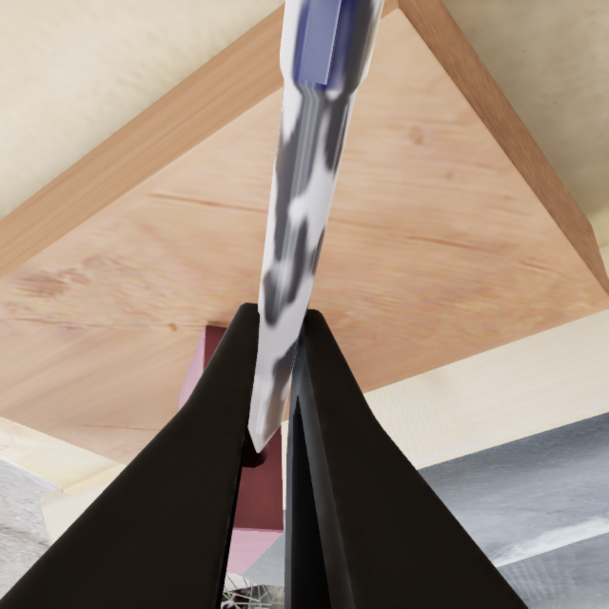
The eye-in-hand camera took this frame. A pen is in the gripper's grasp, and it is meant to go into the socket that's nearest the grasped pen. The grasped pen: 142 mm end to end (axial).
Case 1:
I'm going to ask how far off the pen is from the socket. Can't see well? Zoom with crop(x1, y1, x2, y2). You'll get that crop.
crop(140, 360, 350, 570)
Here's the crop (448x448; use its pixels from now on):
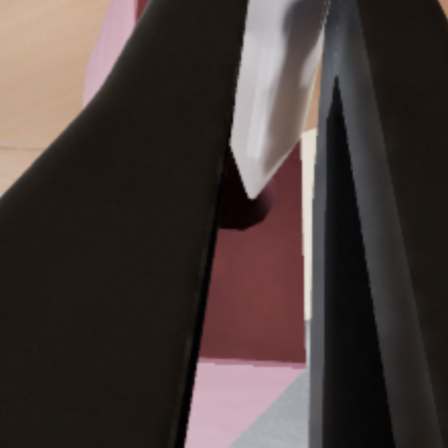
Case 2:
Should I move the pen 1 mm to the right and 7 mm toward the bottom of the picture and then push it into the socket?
No. That move goes the wrong way. Tilt the pen's tail end 10.5 deg to the right and 3.5 deg toward the bottom of the picture, pivoting on its leading end. Shift the pen 1 mm to the right and 7 mm toward the top of the picture. Then slide it straight in.
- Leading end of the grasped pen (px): [252, 194]
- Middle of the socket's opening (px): [232, 187]
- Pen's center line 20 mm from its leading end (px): [268, 100]
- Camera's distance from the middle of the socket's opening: 17.4 cm
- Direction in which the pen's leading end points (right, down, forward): [-0.13, 0.62, 0.77]
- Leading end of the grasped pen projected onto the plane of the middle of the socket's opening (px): [218, 244]
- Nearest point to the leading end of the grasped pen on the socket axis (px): [266, 134]
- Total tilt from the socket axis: 11.1 deg
